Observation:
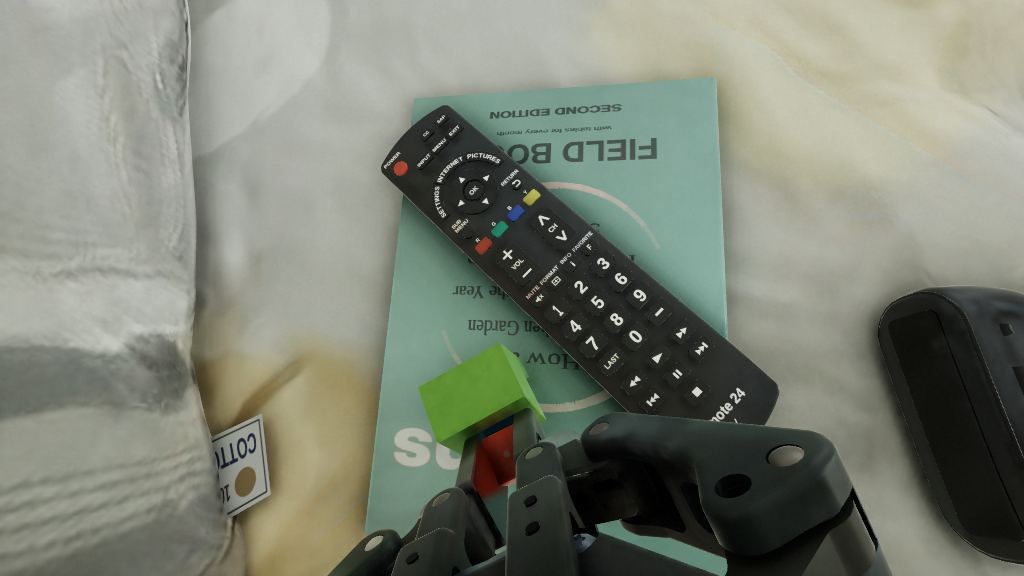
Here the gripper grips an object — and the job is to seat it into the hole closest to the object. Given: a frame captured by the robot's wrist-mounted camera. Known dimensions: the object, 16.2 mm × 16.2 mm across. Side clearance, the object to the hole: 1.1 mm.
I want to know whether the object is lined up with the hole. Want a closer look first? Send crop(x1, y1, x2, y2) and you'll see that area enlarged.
crop(420, 350, 540, 470)
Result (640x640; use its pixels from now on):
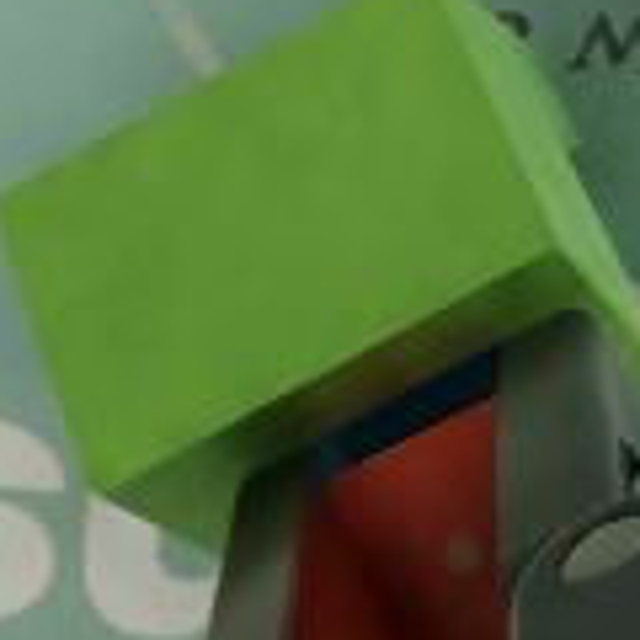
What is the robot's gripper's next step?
Swing the object's rear end 8° closer to the camera, pivoting on its leading end. Move the object 7.7 mm farther from the camera. Then push it straight in.
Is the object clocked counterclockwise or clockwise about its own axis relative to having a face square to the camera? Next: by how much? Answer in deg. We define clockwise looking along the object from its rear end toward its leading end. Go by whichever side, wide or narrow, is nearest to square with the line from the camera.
counterclockwise, 10°
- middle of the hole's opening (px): (430, 431)
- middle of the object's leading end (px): (441, 445)
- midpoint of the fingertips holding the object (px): (481, 518)
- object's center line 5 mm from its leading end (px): (471, 516)
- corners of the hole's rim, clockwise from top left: (271, 466), (511, 335), (577, 399), (357, 519)
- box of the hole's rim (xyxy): [271, 335, 577, 519]
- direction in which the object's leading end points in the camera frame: [-0.40, -0.81, 0.43]
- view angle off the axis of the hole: 71°
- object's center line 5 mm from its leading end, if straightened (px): (471, 513)
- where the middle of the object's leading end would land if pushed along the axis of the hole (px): (420, 394)
